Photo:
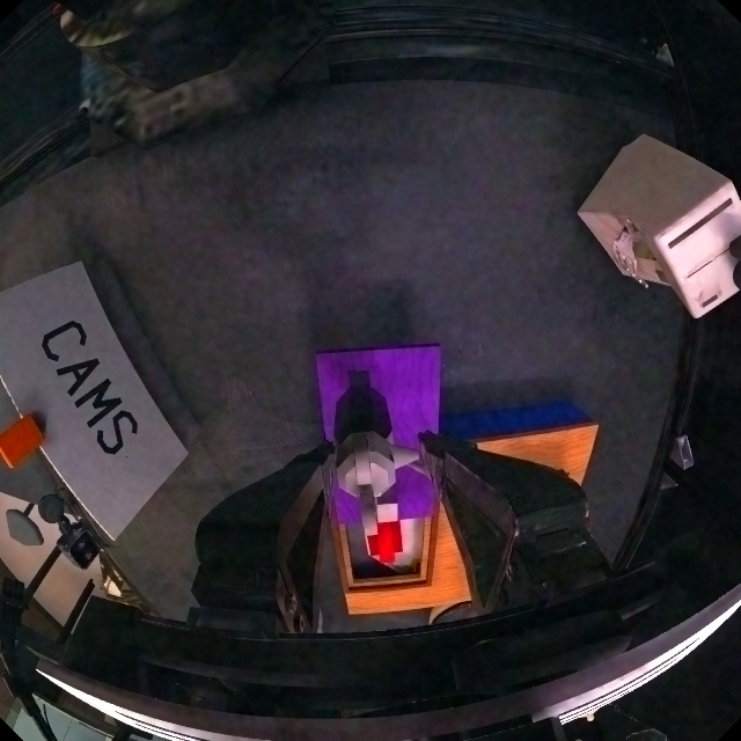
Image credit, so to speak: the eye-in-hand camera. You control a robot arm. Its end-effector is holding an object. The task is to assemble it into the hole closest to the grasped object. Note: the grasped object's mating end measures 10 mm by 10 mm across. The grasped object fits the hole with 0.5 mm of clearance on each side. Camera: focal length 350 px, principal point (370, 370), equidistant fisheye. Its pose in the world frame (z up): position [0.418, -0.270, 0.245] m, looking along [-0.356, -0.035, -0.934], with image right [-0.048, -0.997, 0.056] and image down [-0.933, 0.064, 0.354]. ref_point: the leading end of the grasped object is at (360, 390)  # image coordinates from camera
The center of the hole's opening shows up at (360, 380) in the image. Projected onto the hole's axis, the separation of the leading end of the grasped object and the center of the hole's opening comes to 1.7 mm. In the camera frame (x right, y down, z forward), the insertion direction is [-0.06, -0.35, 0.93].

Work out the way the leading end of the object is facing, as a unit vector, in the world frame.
[-0.02, 0.00, -1.00]
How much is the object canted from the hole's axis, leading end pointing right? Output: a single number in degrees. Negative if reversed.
0
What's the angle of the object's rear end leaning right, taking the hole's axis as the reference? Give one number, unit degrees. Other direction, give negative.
0
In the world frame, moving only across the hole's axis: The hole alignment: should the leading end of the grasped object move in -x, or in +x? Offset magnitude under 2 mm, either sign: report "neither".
+x
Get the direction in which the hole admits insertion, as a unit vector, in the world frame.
[0.00, 0.00, -1.00]
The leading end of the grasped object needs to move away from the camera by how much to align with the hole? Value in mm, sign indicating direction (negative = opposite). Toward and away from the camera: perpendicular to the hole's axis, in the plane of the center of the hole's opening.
-6.3
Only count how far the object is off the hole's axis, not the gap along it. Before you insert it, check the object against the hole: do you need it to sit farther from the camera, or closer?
Closer
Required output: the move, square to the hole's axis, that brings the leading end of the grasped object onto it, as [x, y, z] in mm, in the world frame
[6.3, -0.1, 0.0]
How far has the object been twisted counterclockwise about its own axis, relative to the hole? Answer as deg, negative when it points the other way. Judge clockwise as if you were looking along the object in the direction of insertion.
2
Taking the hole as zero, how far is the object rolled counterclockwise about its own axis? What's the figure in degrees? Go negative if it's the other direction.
2
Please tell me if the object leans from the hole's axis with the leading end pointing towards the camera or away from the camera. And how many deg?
Away, 1°
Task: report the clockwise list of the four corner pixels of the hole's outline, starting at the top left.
(349, 371), (369, 370), (370, 388), (350, 389)
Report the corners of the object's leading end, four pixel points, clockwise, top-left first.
(353, 385), (366, 383), (368, 396), (354, 397)
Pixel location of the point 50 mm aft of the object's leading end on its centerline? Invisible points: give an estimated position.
(363, 433)
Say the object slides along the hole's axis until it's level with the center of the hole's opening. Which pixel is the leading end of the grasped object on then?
(360, 389)
